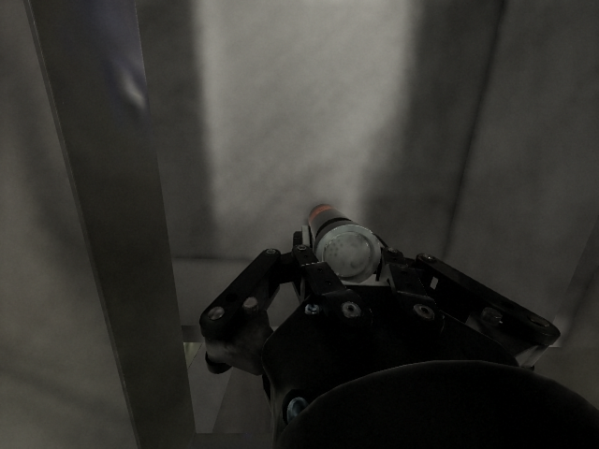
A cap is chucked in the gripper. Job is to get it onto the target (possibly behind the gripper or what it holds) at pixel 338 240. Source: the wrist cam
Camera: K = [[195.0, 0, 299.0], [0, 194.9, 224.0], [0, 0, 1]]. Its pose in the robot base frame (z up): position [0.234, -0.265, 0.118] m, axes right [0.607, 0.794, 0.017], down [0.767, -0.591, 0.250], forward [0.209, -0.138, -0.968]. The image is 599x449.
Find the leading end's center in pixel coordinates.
(343, 249)
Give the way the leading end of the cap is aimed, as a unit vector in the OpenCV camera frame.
[-0.02, -0.25, 0.97]
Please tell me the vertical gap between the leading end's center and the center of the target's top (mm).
33.6 mm
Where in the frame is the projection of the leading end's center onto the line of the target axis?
(349, 256)
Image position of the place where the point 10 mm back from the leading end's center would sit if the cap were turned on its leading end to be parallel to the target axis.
(347, 255)
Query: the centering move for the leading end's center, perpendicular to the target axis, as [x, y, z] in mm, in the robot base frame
[7.0, 0.2, 0.0]
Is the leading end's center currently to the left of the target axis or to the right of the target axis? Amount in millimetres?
left, 4.4 mm
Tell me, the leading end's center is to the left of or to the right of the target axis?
left
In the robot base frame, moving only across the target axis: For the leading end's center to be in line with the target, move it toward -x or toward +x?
+x
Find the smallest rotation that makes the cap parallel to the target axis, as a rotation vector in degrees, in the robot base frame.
[0, 0, 0]
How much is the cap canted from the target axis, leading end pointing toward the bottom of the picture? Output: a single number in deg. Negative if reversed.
0.0
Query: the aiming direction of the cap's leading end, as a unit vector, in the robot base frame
[0.00, 0.00, -1.00]
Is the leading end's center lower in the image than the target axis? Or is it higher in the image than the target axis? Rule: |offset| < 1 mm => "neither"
higher
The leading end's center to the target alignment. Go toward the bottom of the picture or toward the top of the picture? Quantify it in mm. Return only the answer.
down, 5.4 mm
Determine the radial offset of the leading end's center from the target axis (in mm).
7.0 mm
